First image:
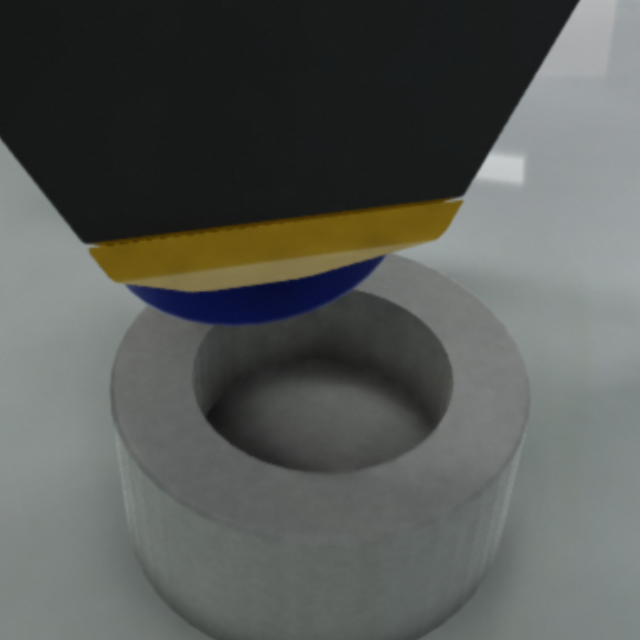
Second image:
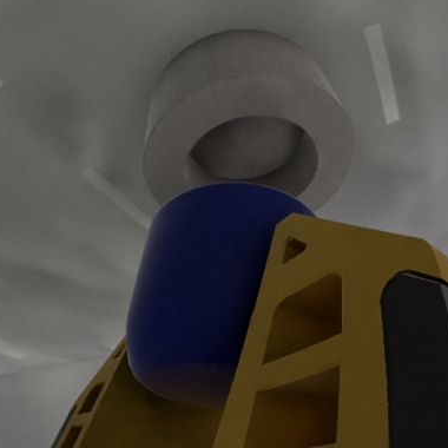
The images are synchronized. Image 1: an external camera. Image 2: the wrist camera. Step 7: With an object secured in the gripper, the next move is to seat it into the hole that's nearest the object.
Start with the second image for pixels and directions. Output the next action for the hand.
Tilt the object's tail end 7° right and 6° away from the camera, pivoting on its leading end. Shift the object 0.78 cm right and 0.81 cm away from the camera. Then push it straight in.
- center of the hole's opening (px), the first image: (324, 371)
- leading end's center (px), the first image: (257, 226)
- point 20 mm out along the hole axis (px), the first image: (328, 283)
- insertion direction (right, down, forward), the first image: [-0.09, 0.72, 0.69]
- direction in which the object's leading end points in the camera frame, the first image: [0.06, 0.68, 0.73]
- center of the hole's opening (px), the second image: (252, 171)
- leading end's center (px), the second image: (236, 243)
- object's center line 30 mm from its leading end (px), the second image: (232, 355)
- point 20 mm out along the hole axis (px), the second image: (262, 218)
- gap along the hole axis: 3.30 cm
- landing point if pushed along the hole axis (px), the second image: (225, 156)
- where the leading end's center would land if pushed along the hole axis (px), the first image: (258, 380)
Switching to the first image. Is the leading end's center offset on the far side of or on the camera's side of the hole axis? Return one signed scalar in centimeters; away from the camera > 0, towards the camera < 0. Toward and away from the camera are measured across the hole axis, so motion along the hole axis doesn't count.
-0.24
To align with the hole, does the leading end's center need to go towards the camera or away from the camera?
away
